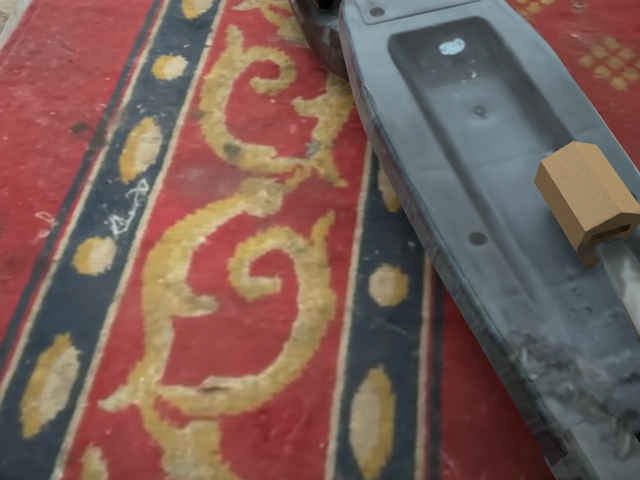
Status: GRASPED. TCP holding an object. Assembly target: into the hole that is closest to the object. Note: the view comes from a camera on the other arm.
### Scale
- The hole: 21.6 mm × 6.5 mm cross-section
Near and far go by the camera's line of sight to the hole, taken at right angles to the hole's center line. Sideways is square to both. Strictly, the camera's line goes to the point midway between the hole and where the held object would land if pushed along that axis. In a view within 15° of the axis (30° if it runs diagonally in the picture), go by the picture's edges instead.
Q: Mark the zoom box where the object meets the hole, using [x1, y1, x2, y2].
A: [530, 190, 640, 300]
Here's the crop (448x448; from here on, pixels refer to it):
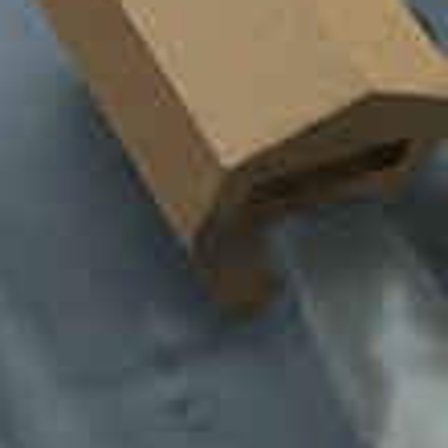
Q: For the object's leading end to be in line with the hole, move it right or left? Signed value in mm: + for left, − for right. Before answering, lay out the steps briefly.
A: Leading end at (318, 208), hole at (325, 174)
Gap along the axis ≈ 3.8 mm
Pushed straight in, it lands at (302, 183)
Its miss has a component of 24.3 px left
Scale that way ≈ 8.73 px/mm
Offset = 24.3 / 8.73 = 2.8 mm
Answer: -2.8
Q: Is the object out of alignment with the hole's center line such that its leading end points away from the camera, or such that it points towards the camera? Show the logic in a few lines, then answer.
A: If it were straight, the object would be seen about 68° from end-on
It's seen about 78° from end-on
Its back end leans 78 - 68 = 10° away from the camera, so its leading end points towards the camera
Answer: Towards
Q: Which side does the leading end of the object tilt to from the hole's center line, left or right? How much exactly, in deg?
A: Right, 4°
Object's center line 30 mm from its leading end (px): (440, 431)
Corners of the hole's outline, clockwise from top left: (252, 184), (415, 136), (397, 165), (237, 212)
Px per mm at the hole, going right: 8.8
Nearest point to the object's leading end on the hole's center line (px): (341, 199)
